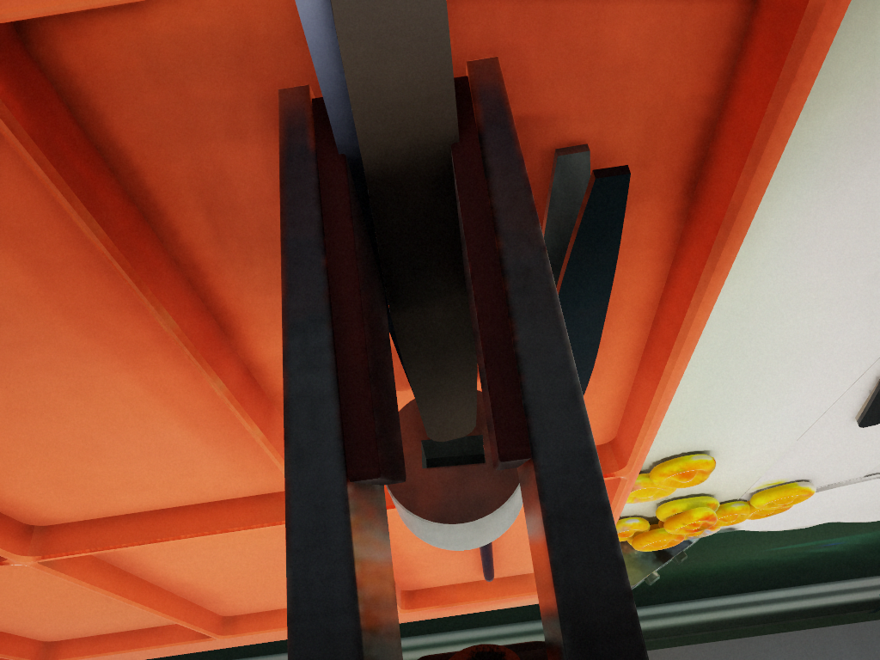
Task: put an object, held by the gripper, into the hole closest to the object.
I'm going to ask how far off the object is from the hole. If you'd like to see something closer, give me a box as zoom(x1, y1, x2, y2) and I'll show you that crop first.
zoom(380, 330, 550, 500)
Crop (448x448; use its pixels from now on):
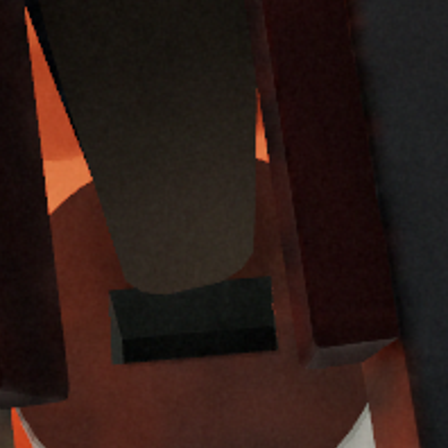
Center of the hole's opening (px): (192, 319)
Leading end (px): (188, 269)
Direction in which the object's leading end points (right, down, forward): [0.09, 0.55, 0.83]
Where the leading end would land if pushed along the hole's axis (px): (197, 319)
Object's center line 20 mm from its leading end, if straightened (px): (166, 144)
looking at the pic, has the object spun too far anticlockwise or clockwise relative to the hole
anticlockwise
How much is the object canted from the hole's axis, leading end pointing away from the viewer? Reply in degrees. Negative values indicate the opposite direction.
0
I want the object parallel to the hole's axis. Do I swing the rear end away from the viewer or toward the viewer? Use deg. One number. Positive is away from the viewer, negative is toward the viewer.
0
